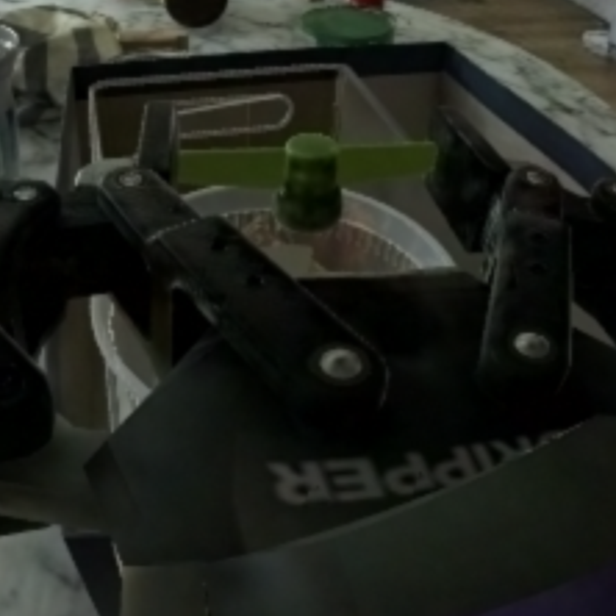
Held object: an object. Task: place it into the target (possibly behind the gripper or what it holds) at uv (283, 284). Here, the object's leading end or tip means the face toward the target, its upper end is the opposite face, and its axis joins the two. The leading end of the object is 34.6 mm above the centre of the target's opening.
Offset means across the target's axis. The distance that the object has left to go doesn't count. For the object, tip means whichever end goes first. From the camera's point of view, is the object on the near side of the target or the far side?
The near side.

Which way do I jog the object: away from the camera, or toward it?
away

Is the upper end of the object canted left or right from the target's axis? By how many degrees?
0.0°

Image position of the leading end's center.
(306,217)

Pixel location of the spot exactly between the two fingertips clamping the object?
(301,126)

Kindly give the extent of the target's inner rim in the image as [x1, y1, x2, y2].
[102, 183, 461, 434]

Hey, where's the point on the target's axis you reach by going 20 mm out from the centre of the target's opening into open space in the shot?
(287,232)

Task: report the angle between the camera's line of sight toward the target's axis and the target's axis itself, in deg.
47.6°

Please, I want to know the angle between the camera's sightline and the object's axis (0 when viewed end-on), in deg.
53.0°

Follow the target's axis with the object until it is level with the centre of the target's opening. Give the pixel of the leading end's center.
(295,312)

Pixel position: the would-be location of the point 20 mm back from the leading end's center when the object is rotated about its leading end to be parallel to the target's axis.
(312,150)

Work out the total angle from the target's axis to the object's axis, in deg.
0.6°
